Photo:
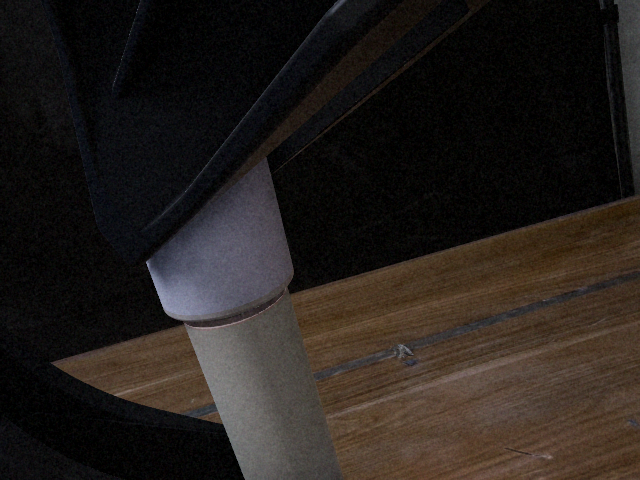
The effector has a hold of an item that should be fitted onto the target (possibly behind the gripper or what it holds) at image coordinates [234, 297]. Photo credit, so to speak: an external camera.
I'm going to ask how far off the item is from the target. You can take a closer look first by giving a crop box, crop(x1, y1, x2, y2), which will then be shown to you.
crop(120, 180, 300, 360)
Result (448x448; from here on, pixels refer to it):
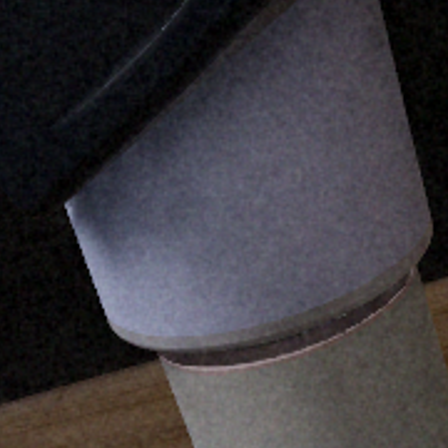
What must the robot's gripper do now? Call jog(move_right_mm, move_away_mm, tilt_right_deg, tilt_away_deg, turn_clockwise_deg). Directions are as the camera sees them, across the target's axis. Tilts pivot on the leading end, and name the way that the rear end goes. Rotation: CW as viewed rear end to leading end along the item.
jog(0.2, -3.4, -2, 1, 0)
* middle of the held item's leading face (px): (275, 268)
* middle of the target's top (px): (285, 293)
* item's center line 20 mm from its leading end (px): (219, 85)
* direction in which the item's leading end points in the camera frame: [0.20, 0.92, 0.33]
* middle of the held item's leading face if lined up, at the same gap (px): (280, 279)
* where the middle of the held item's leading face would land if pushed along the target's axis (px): (279, 282)
